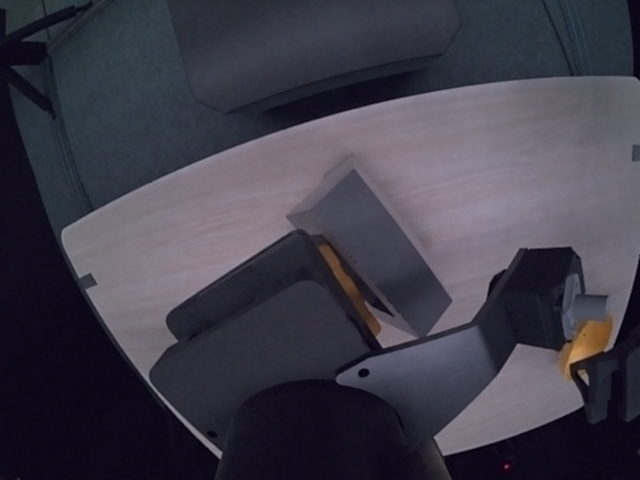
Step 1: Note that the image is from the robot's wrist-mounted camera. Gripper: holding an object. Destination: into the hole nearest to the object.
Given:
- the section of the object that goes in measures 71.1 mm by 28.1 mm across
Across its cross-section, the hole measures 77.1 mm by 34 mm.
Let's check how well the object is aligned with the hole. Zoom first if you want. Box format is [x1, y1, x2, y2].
[250, 180, 430, 360]
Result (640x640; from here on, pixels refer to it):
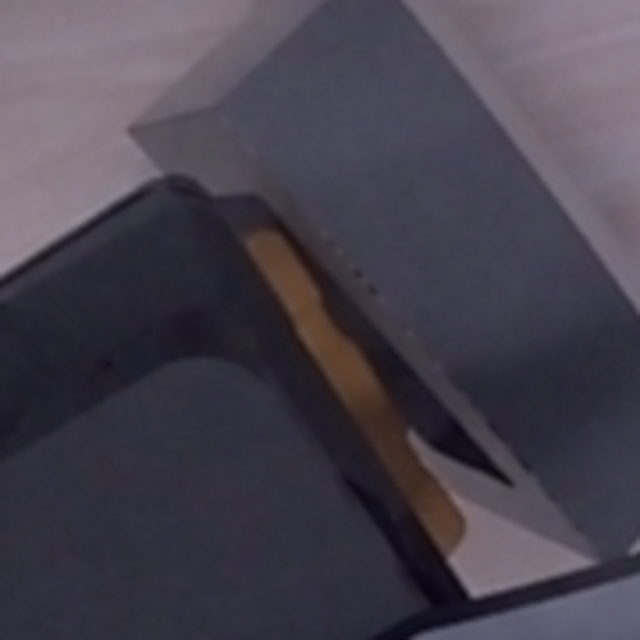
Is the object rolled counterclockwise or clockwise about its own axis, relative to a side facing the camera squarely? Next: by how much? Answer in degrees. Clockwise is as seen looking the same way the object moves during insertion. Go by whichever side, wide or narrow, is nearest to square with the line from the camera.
clockwise, 24°
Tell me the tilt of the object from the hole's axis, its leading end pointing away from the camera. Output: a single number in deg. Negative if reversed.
16
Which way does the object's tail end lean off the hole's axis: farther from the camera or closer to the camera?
closer
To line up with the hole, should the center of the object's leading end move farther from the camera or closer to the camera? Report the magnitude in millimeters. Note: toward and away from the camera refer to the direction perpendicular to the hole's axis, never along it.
Unclear from this view: probably between 4.0 mm closer and 9.0 mm farther. A closer look or another angle would help.
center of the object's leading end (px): (340, 384)
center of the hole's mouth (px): (359, 343)
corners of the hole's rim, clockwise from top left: (197, 193), (259, 193), (521, 491), (432, 453)
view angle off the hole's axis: 77°
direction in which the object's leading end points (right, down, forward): [0.68, -0.55, 0.48]
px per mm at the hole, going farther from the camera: 1.2
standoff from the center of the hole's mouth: 8.8 mm
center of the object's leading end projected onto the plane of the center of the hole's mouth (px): (371, 350)
